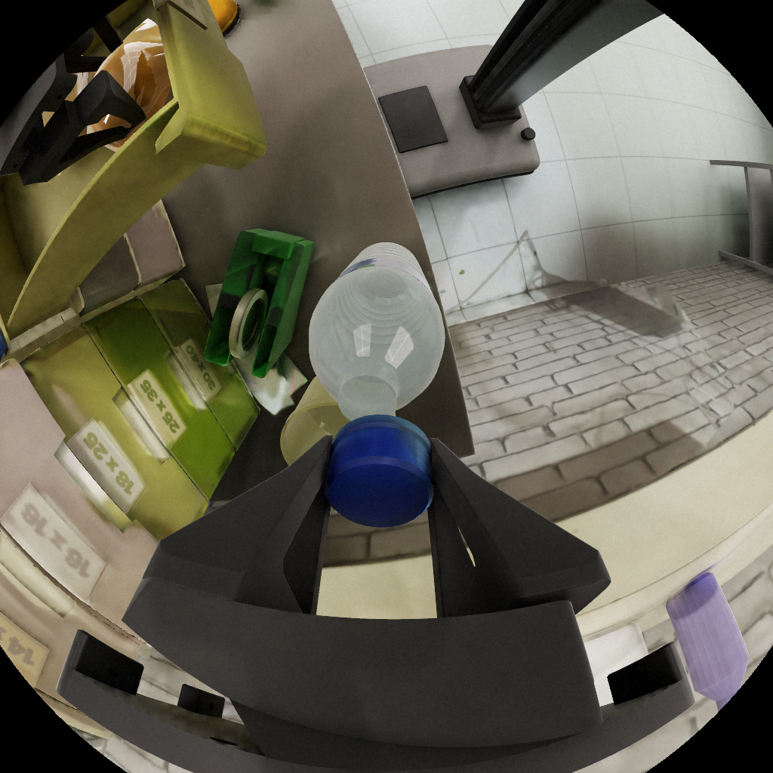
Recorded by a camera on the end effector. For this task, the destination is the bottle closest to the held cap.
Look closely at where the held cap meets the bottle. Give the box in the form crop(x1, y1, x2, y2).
crop(270, 330, 480, 540)
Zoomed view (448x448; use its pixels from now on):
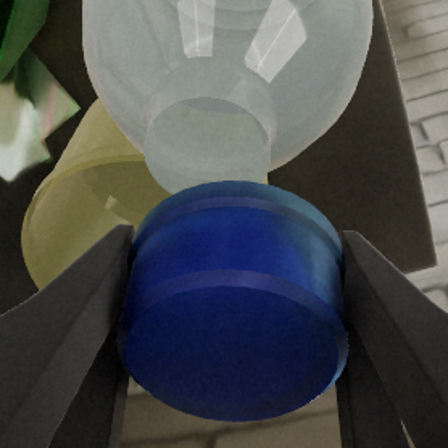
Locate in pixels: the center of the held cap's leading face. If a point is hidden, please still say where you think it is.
(236, 268)
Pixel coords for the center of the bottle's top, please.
(207, 154)
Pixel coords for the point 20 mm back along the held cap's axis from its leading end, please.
(231, 361)
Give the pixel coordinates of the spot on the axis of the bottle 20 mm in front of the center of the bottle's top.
(198, 215)
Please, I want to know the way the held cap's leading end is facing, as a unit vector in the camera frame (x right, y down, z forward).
[0.02, -0.50, 0.87]
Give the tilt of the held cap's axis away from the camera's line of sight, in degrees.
42 deg
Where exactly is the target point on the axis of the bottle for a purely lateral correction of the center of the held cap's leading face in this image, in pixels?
(192, 262)
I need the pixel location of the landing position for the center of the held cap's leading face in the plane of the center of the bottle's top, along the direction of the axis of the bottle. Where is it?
(243, 159)
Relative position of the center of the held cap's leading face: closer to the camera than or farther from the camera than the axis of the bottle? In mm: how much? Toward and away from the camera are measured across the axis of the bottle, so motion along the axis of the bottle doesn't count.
Farther, 0.4 mm
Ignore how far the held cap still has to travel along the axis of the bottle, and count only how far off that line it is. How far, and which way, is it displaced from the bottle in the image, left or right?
7.4 mm right
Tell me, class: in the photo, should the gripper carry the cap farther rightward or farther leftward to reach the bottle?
It should carry it farther leftward.
